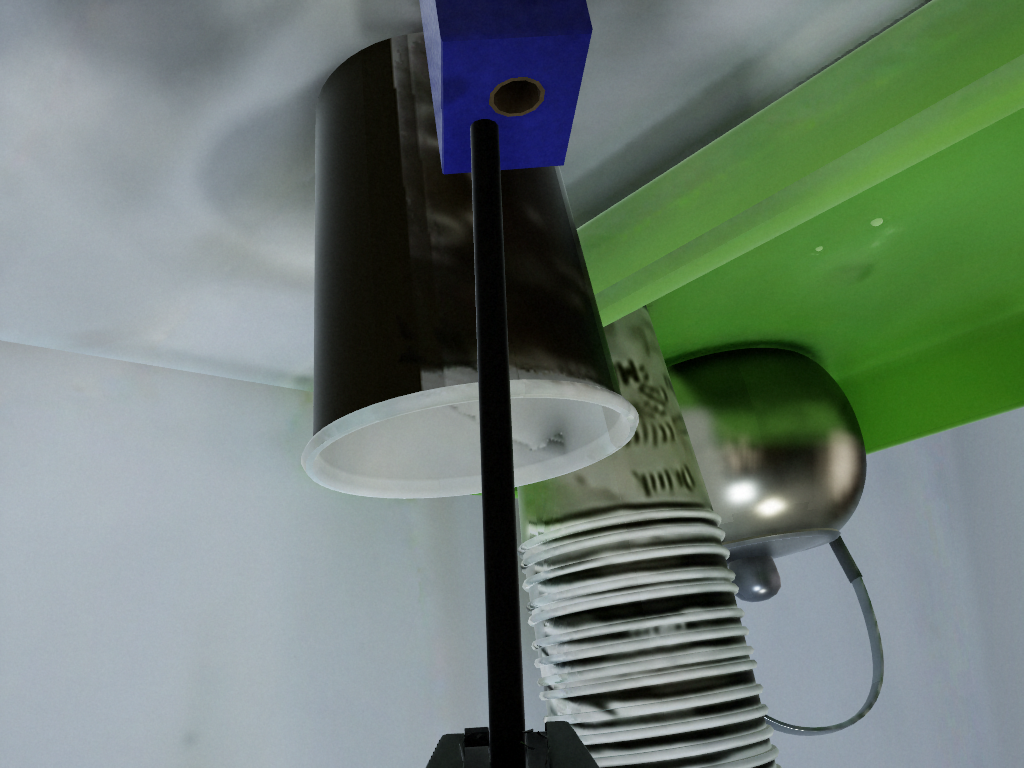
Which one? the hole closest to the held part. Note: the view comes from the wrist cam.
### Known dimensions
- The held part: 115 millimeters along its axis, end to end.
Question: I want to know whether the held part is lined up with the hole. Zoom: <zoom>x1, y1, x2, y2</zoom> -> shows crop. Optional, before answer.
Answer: <zoom>290, 0, 680, 390</zoom>
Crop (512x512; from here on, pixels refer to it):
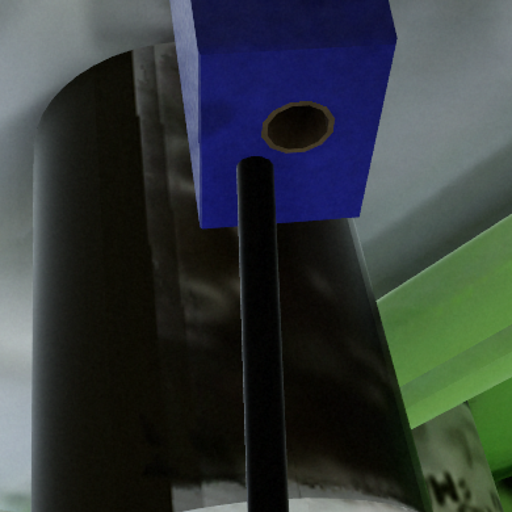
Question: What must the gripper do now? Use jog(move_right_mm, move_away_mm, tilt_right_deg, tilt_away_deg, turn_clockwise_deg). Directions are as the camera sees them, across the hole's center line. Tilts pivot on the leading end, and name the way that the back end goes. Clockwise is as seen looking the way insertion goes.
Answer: jog(5.8, 7.3, 6, -2, 0)
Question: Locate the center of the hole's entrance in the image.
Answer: [298, 127]
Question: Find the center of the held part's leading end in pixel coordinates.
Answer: [255, 167]
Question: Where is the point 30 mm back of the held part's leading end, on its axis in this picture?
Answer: [264, 411]
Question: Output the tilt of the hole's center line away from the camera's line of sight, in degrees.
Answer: 50 degrees
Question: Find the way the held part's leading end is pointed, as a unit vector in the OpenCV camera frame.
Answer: [-0.04, -0.95, 0.32]
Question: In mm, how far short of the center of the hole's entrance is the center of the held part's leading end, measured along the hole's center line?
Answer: 10.5 mm
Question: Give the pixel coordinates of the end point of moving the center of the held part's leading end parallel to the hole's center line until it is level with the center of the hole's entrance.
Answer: [243, 94]
